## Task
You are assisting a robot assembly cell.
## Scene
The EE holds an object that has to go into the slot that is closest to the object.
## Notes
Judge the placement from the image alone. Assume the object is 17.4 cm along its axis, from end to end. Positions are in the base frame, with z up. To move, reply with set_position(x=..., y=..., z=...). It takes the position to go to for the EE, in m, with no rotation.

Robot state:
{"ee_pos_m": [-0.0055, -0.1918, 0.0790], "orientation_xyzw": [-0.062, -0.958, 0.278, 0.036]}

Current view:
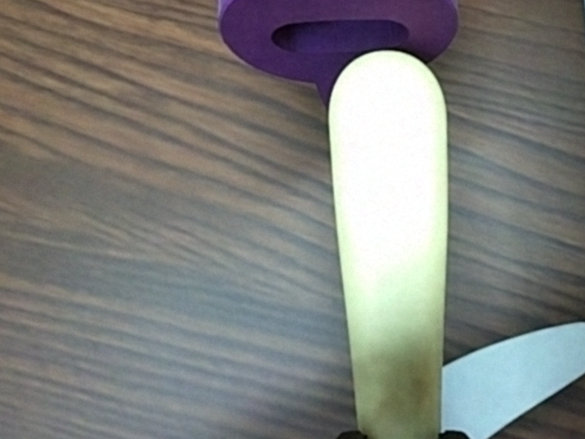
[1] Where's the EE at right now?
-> [-0.0055, -0.1918, 0.0790]
